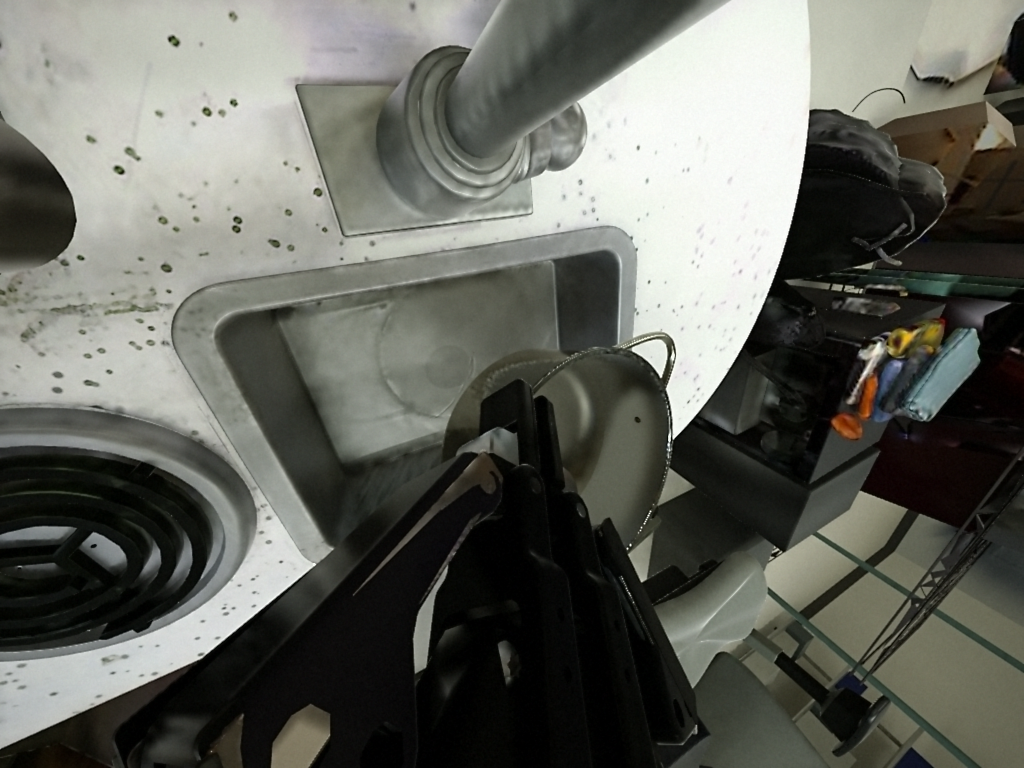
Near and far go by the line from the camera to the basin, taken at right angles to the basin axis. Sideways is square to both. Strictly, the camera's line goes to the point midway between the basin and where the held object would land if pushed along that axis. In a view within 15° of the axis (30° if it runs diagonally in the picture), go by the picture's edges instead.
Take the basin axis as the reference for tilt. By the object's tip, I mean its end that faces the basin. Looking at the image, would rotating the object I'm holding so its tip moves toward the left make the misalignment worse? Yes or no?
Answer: Yes
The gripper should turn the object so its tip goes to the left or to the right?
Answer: So the tip goes to the right.
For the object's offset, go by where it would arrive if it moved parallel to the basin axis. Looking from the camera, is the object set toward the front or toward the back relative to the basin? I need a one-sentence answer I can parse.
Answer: It is set toward the back.
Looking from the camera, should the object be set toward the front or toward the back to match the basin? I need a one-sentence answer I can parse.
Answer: It should be set toward the front.
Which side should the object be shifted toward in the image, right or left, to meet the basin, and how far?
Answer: Left, 9 mm
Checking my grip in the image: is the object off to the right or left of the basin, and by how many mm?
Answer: Right, 9 mm
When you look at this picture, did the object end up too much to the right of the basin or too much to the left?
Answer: right
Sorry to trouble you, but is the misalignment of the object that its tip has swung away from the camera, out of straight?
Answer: Yes
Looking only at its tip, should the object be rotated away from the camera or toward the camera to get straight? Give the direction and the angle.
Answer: Toward the camera, 3°
